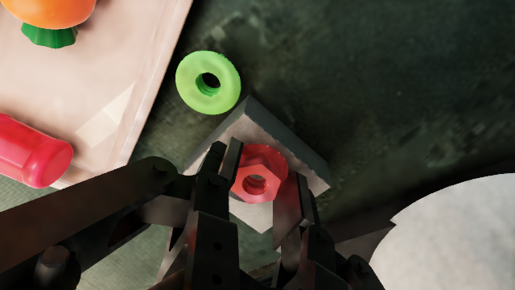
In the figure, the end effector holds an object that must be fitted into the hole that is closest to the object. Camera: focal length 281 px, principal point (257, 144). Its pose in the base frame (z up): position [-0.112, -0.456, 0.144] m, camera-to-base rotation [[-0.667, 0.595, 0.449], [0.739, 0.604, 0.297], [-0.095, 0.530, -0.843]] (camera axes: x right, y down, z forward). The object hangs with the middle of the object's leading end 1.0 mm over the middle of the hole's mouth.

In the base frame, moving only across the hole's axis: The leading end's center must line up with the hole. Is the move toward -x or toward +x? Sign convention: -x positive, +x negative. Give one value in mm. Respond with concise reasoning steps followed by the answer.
Move to the right ≈ -3.2 mm, along [-0.56, 0.83, 0.00]
Move away from the viewer ≈ 6.7 mm, along [0.83, 0.56, 0.00]
x: -3.2 × -0.56 + 6.7 × 0.83 = 7.4 mm
Answer: -7.4
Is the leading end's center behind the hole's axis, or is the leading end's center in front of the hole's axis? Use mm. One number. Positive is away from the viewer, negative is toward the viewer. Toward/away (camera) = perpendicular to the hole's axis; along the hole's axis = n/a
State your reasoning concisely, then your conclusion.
Leading end at (257, 169), hole at (250, 177)
Gap along the axis ≈ 1.0 mm
Pushed straight in, it lands at (257, 168)
Its miss has a component of 9.6 px toward the viewer
Scale that way ≈ 1.44 px/mm
Offset = 9.6 / 1.44 = 6.7 mm
Answer: -6.7
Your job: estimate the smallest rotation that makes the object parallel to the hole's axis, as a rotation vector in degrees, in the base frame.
[-1, 1, 0]
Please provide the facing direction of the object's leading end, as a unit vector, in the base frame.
[0.03, 0.02, -1.00]
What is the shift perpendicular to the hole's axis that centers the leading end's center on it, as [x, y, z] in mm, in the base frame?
[7.3, 1.1, 0.0]
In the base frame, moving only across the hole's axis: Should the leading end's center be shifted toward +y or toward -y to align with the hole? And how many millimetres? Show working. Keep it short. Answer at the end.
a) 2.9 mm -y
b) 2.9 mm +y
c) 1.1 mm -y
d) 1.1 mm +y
Move to the right ≈ -3.2 mm, along [-0.56, 0.83, 0.00]
Move away from the viewer ≈ 6.7 mm, along [0.83, 0.56, 0.00]
y: -3.2 × 0.83 + 6.7 × 0.56 = 1.1 mm
Answer: d
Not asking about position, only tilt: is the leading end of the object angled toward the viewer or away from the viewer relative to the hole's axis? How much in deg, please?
2° away
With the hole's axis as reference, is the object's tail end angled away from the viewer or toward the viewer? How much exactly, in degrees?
2° toward
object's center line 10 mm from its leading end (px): (255, 181)
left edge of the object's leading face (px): (227, 164)
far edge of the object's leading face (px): (253, 193)
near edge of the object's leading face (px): (262, 143)
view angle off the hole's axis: 39°
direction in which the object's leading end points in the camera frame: [0.09, -0.51, 0.86]
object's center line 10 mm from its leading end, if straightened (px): (255, 181)
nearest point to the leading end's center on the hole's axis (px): (250, 178)
